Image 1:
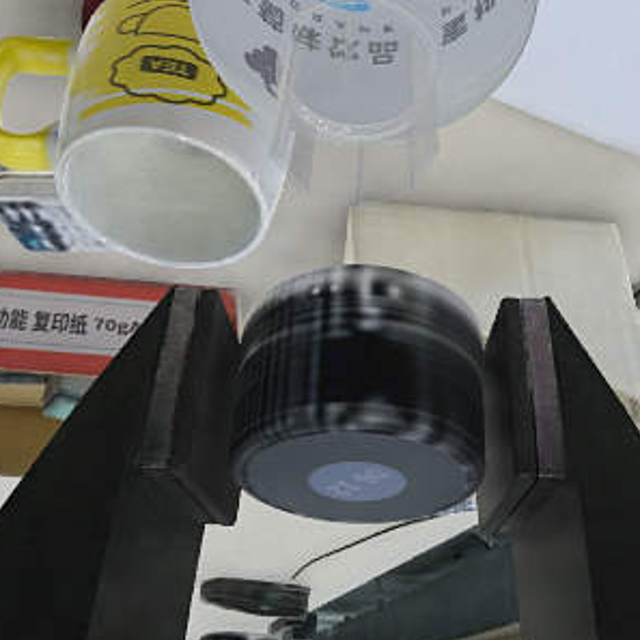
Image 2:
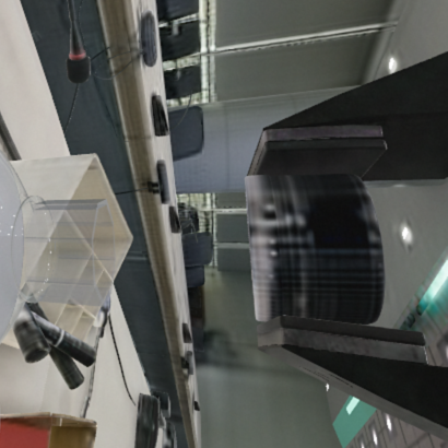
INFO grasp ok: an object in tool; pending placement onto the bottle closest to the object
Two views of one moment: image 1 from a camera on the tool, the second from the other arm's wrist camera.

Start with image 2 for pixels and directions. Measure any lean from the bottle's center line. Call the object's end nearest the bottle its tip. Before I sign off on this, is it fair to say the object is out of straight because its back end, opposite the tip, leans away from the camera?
No

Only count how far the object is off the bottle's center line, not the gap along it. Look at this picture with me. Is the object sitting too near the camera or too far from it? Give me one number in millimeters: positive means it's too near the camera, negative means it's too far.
-3.6 mm

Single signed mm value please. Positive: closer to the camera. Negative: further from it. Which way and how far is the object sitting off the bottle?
-3.6

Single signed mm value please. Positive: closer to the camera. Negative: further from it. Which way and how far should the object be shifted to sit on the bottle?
3.6

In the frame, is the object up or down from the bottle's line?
It's up from the line in the frame.
